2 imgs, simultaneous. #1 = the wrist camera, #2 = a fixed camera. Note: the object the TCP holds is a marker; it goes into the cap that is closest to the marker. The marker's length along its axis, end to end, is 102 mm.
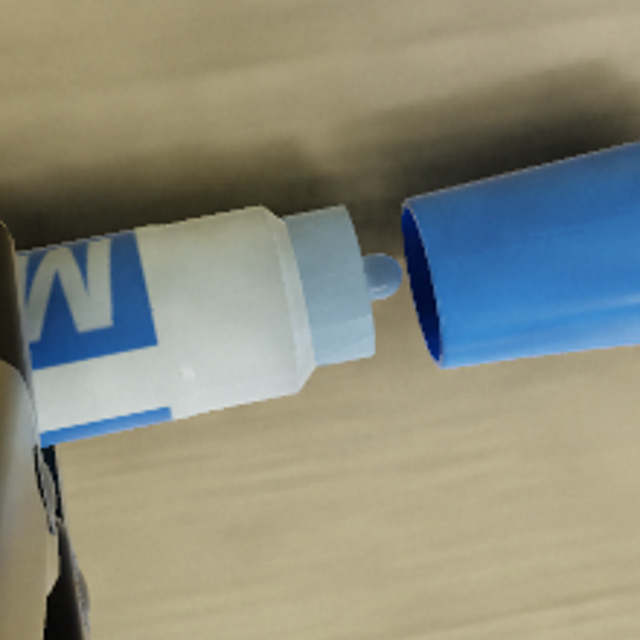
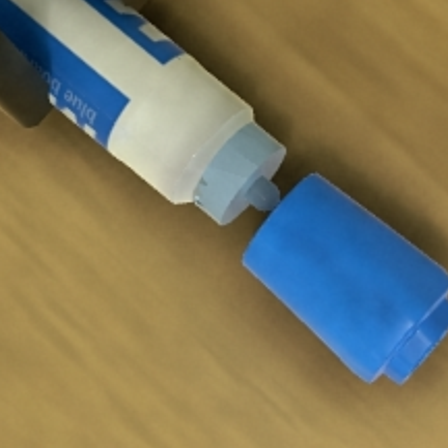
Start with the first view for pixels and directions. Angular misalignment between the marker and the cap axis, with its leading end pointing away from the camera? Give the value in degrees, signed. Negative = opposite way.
0
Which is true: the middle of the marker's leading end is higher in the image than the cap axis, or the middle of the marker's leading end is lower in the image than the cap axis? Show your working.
Leading end at (401, 271), cap at (421, 284)
Gap along the axis ≈ 1.5 mm
Pushed straight in, it lands at (418, 267)
Its miss has a component of 17.3 px up in the image
Scale that way ≈ 11.21 px/mm
Offset = 17.3 / 11.21 = 1.5 mm
Answer: higher
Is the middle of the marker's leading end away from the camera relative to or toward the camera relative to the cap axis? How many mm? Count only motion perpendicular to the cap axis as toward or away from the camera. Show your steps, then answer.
The first view: leading end at (401, 271), cap at (421, 284)
The second view: leading end at (276, 205), cap at (278, 218)
Let g be the gap along the axis, d the offset away from the first view's camera, and s the offset downward in the first view
s ≈ -1.5 mm
In the first view it looks 1.5 mm out along the axis: 0.99 g + 0.15 d = 1.5
In the second view it looks -1.1 mm across the axis (down is positive): 0.74 d + 0.67 s = -1.1
Solving: g = 1.5 mm, d = -0.1 mm
Answer: 0.1 mm toward
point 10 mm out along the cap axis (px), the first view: (312, 307)
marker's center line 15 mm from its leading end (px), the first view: (237, 304)
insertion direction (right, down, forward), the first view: [0.98, -0.20, 0.04]
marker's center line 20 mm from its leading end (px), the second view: (166, 114)
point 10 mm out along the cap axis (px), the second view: (222, 171)
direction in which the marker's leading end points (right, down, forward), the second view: [0.75, 0.64, -0.14]
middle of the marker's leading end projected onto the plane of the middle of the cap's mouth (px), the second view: (284, 212)
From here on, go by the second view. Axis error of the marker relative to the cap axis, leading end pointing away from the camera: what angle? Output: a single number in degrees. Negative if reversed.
0
